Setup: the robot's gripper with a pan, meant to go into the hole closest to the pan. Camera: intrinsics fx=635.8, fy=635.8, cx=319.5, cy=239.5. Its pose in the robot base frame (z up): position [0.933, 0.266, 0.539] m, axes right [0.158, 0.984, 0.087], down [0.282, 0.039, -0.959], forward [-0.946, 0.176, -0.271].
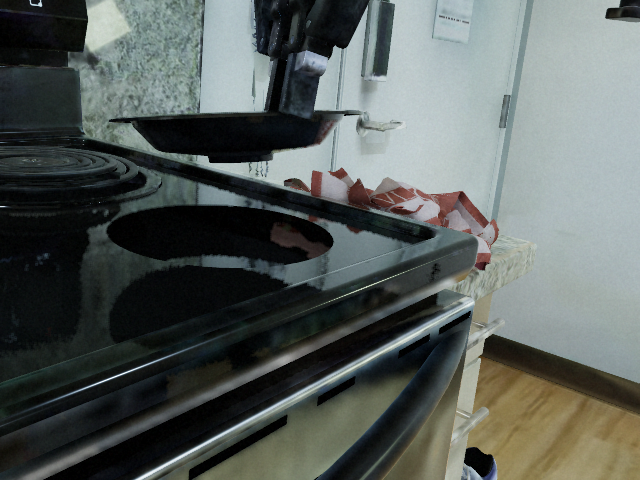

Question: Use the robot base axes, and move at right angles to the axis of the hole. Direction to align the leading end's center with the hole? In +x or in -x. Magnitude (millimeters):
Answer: Unclear from this view: probably between 5 mm +x and 17 mm +x. I'd look again from closer, or from another side.
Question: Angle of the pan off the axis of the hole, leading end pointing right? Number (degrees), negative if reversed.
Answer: 6
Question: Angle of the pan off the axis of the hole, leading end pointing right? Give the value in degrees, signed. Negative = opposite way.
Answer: 6
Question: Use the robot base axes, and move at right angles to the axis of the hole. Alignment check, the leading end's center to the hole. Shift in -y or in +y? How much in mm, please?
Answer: -y, 12 mm
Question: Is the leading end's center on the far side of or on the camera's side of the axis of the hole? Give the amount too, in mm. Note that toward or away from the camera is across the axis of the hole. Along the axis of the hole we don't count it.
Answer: Can't tell exactly from this view: probably between 2 mm to the far side and 14 mm to the far side. I'd look again from closer, or from another side.
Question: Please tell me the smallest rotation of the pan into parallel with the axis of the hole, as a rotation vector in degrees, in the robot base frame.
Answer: [-6, 7, 0]
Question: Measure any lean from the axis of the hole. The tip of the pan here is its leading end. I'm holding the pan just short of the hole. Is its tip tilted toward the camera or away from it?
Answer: Toward the camera.
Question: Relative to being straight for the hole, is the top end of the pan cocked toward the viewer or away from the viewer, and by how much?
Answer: Away from the viewer, 6°
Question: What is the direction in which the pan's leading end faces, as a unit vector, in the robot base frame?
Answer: [0.11, 0.10, -0.99]
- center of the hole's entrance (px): x=223, y=232
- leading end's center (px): x=241, y=161
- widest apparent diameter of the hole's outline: 227 px
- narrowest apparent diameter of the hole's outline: 61 px
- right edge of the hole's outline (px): x=332, y=237
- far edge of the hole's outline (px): x=225, y=206
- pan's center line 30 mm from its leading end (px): x=239, y=121
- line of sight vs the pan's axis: 87°
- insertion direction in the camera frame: [-0.09, 0.96, 0.27]
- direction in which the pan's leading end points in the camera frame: [0.03, 0.98, 0.18]
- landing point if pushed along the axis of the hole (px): x=237, y=229
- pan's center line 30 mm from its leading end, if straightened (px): x=243, y=121
